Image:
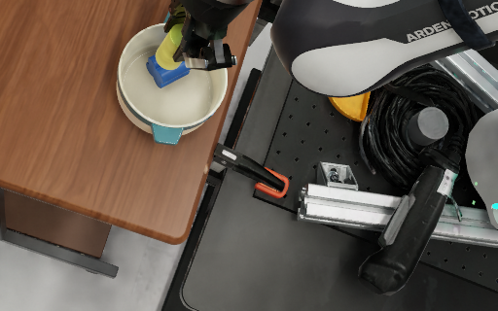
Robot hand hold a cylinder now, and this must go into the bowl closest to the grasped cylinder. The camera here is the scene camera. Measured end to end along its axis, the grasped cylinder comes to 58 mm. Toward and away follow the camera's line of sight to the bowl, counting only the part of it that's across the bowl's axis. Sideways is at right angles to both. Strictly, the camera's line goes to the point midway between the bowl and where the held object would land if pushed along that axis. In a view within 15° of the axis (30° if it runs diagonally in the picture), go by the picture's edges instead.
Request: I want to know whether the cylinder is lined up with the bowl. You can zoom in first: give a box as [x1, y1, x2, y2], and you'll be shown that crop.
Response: [70, 0, 300, 230]
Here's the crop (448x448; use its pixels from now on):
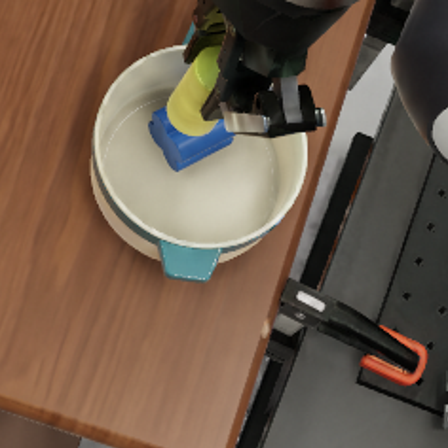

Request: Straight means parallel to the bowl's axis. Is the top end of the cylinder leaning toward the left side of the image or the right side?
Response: Right side

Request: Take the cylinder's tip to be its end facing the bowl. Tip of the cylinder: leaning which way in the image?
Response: Left

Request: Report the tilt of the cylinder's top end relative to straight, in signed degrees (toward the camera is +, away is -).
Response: -7°

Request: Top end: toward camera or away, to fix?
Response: toward

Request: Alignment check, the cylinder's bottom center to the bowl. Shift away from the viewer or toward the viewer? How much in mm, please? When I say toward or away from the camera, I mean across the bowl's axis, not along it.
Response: 8 mm toward

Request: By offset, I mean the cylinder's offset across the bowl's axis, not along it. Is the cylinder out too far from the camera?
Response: Yes
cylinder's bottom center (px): [191, 112]
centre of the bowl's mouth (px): [202, 144]
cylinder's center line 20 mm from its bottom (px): [201, 98]
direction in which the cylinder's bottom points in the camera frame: [-0.37, 0.30, 0.88]
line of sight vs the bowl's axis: 21 deg

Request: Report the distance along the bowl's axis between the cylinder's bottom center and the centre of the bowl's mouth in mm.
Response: Hard to tell from this far: roughly 0 to 73 mm. A closer look would settle it.
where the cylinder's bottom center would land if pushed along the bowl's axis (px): [187, 122]
